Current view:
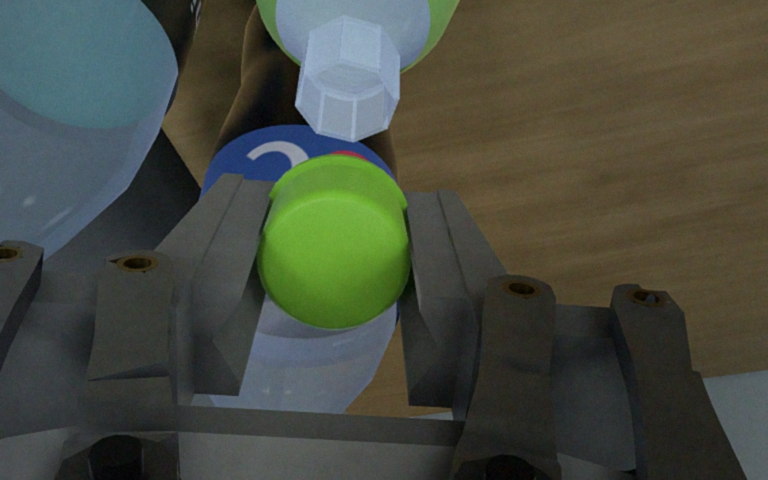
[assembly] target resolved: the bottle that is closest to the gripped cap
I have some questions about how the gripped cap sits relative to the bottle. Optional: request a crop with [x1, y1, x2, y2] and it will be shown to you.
[100, 0, 530, 430]
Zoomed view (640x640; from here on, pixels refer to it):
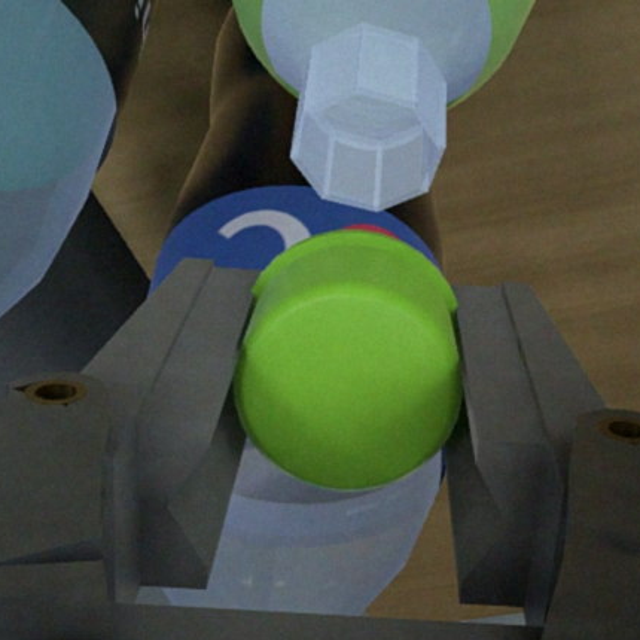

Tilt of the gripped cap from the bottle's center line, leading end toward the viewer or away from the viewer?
Away

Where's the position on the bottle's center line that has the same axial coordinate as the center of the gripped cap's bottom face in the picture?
(354, 330)

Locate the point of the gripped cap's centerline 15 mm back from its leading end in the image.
(349, 373)

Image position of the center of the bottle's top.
(367, 152)

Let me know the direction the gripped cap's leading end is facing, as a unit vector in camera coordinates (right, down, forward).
[-0.03, -0.34, 0.94]

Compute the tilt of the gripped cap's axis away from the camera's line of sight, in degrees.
19

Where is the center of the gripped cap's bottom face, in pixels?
(352, 338)

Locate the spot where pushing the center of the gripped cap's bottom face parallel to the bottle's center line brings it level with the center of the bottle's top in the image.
(365, 160)

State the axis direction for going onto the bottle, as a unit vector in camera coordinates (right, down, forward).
[0.01, -0.74, 0.67]

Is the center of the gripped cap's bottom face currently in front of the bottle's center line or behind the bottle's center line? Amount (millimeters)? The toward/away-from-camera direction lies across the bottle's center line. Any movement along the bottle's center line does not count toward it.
2 mm behind

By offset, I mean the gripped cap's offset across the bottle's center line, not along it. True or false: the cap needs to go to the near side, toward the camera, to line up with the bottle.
True

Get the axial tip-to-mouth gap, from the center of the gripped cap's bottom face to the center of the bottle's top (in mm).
42
